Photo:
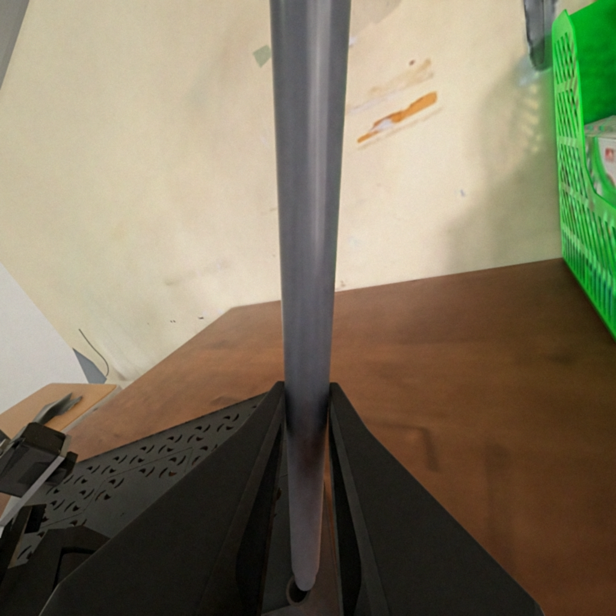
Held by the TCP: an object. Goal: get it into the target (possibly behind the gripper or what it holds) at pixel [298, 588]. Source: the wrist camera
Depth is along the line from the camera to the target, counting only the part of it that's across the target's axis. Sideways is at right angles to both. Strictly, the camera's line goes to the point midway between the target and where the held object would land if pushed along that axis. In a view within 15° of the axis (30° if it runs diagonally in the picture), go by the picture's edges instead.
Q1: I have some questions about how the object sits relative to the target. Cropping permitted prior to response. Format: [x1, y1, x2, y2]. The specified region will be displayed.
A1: [250, 506, 360, 616]
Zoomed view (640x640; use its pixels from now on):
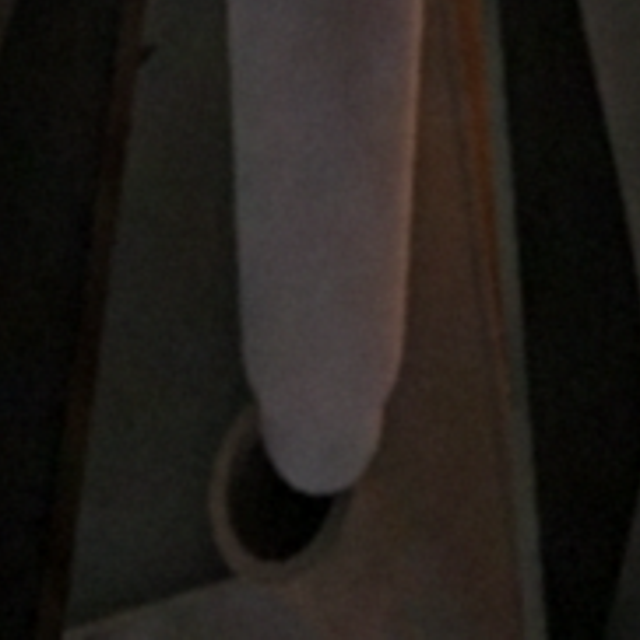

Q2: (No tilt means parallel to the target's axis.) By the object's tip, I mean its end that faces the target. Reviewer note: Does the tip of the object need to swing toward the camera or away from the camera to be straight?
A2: The tip needs to swing 19° toward the camera.

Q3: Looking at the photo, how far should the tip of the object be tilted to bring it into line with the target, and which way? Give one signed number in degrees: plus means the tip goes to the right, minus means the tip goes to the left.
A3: 13°

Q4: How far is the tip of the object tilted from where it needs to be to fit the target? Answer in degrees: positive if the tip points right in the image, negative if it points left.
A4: -13°
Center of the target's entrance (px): (282, 479)
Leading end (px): (321, 414)
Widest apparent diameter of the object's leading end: 155 px
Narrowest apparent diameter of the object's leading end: 119 px
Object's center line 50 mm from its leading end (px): (323, 172)
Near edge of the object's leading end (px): (360, 475)
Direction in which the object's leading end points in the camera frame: [-0.01, 0.89, 0.47]
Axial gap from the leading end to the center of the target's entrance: 5.3 mm
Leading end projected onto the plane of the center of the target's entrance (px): (339, 440)
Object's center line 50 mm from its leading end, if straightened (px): (126, 137)
